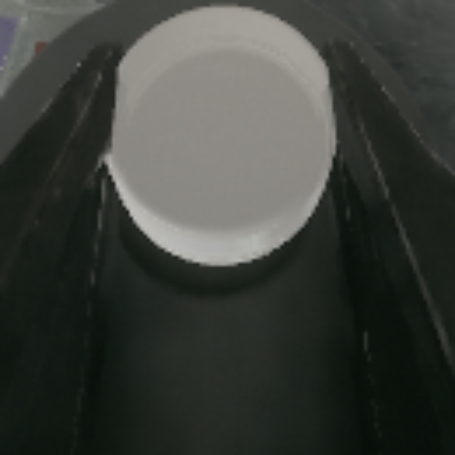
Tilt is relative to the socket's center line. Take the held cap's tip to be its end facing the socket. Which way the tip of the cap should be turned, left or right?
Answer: It should be turned to the left.

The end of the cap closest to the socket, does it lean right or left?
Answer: It leans right.
